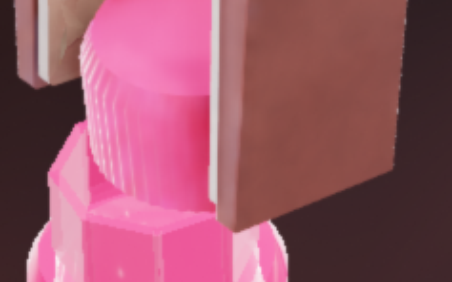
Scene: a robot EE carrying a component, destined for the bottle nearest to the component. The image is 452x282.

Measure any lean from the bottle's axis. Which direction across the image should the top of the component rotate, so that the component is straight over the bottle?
Right

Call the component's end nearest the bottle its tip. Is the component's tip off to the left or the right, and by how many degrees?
The right, 3.4°

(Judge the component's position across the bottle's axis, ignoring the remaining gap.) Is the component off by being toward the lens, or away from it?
Toward the lens, 2 mm.

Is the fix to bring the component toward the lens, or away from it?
Away from the lens, 2 mm.

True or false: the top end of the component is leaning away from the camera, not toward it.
True

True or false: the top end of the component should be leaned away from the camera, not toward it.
False

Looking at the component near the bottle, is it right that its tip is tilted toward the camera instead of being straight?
Yes

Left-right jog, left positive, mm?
8 mm
